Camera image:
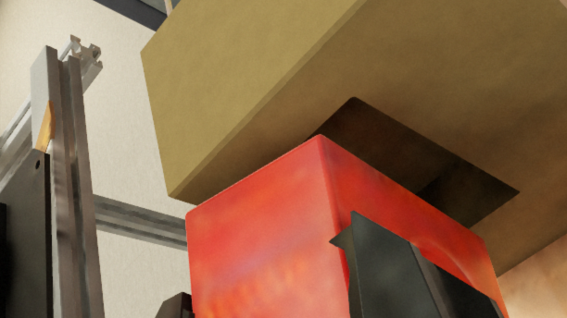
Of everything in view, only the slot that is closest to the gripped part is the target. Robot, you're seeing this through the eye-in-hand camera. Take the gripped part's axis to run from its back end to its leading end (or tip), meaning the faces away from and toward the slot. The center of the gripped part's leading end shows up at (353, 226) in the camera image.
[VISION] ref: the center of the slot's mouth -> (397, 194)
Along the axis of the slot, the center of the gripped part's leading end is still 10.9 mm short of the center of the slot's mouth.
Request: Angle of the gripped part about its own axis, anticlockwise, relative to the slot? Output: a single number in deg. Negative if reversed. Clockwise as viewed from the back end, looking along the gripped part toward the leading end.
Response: -7
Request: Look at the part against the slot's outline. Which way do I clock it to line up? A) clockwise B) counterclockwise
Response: B
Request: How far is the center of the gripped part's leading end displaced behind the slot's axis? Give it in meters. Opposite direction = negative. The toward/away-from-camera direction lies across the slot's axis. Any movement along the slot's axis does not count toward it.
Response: -0.0126
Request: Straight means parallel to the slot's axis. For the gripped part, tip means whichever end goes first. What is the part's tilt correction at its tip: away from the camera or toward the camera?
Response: The tip needs 5° away from the camera.
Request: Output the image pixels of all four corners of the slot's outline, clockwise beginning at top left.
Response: (245, 196), (353, 95), (520, 192), (426, 258)
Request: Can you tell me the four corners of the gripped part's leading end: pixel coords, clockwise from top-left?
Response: (182, 211), (318, 129), (484, 237), (373, 284)
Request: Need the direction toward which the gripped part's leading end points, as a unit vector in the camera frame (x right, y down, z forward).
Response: [-0.17, -0.88, 0.45]
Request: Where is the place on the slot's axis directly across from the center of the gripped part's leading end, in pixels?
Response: (415, 235)
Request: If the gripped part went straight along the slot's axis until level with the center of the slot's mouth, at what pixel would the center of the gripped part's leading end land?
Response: (336, 182)
